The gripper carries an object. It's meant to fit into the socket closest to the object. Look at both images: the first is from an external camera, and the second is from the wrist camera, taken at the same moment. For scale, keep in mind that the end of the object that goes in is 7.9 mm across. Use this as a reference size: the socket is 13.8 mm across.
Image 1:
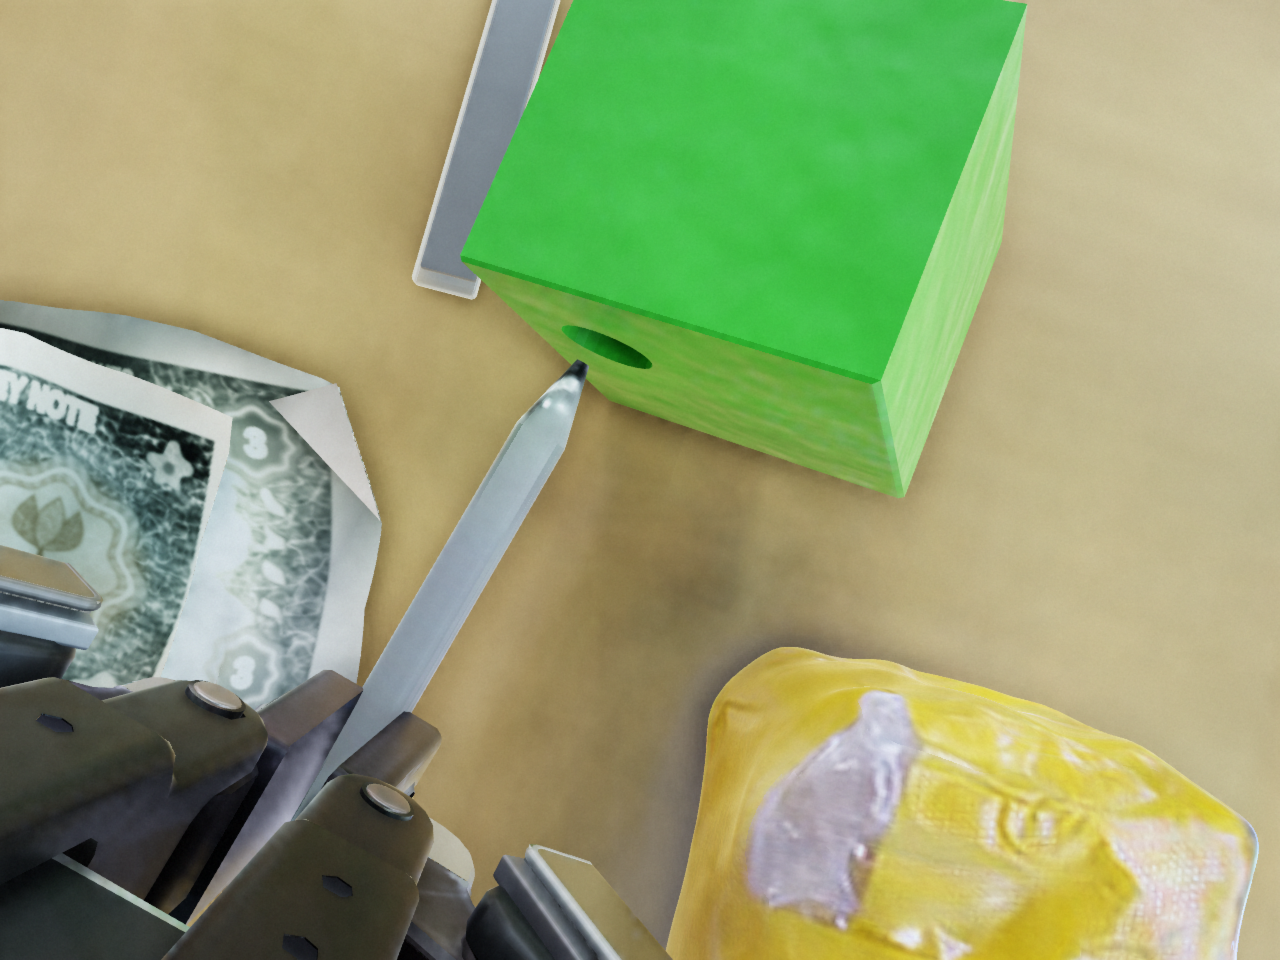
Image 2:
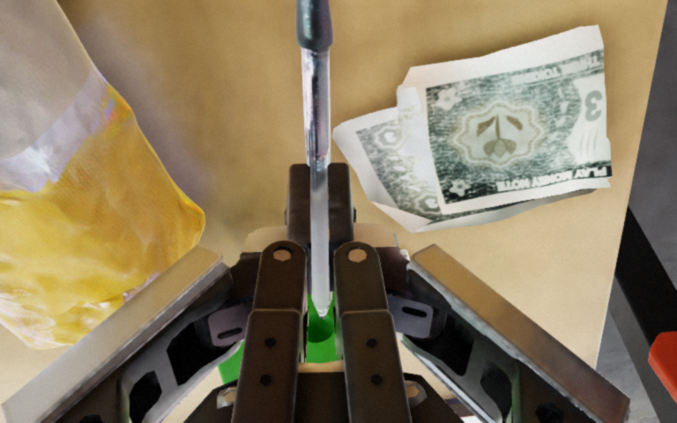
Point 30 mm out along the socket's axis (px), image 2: (304, 281)
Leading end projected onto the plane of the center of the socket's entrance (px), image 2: (323, 321)
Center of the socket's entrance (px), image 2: (317, 327)
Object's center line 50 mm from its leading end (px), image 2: (318, 223)
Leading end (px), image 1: (582, 362)
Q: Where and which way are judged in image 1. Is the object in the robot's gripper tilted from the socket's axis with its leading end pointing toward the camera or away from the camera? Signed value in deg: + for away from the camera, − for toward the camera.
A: -4.8
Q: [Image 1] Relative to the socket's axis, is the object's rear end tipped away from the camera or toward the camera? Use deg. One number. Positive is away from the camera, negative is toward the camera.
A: 4.8
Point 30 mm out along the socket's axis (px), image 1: (523, 545)
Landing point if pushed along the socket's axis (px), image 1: (590, 345)
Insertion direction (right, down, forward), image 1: [0.38, -0.92, 0.10]
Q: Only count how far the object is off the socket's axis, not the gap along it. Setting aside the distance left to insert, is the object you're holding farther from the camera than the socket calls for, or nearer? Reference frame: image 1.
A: Farther
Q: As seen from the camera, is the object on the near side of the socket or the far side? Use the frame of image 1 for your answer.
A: far
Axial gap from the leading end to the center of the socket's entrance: 3 mm
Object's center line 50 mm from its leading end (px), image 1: (407, 669)
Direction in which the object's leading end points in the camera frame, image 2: [0.01, 0.75, 0.66]
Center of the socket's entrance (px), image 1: (606, 347)
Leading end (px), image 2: (322, 317)
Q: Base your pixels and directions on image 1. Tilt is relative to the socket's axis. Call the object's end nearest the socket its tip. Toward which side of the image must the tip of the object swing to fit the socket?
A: Left
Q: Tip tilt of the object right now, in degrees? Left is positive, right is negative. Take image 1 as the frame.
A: -6.7°
